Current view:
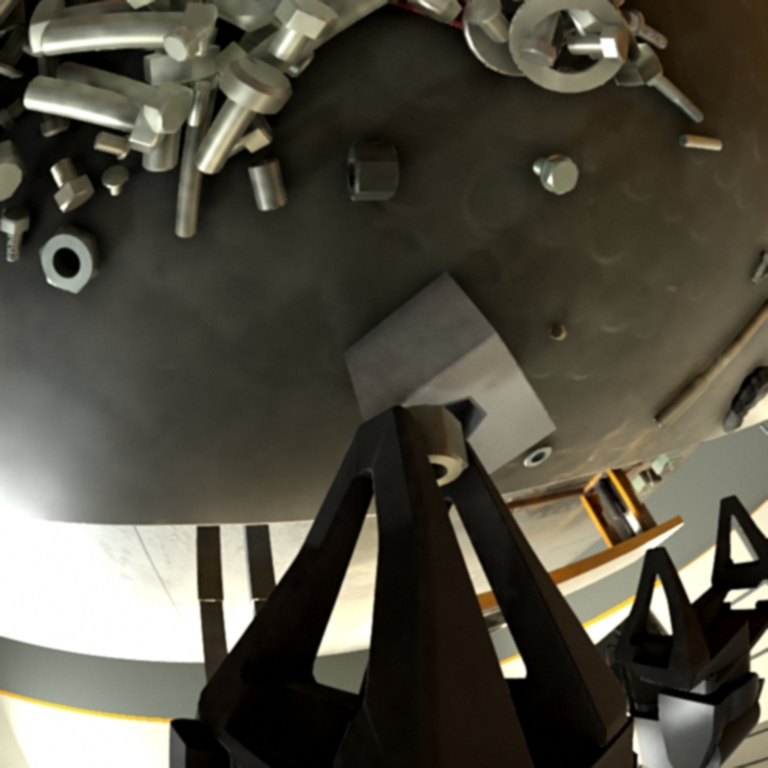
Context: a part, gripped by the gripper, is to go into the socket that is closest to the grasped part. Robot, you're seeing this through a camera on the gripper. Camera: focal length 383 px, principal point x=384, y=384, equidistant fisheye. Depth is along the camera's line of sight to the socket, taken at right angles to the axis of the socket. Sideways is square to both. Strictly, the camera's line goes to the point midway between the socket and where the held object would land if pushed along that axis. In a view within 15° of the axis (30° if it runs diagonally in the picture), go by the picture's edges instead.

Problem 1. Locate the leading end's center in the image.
x=420, y=424
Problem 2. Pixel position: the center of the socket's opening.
x=449, y=426
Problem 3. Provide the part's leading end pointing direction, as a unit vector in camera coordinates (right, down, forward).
[-0.04, -0.76, 0.64]
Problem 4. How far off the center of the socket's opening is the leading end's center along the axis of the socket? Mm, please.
7.0 mm
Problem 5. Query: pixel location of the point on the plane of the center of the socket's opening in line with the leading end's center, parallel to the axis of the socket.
x=411, y=404
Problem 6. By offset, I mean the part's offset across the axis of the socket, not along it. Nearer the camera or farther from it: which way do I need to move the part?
Farther from it.
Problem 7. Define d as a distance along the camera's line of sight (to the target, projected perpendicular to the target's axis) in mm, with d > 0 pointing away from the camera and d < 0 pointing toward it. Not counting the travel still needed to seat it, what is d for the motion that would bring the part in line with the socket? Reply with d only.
15.7
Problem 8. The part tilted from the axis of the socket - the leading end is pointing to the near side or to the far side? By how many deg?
near side, 1.5°
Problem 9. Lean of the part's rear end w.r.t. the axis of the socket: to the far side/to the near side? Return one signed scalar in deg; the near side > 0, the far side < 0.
-1.5
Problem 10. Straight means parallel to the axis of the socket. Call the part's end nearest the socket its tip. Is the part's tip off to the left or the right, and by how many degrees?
The right, 13.9°
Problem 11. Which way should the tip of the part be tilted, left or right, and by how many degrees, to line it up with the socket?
Left, 13.9 degrees
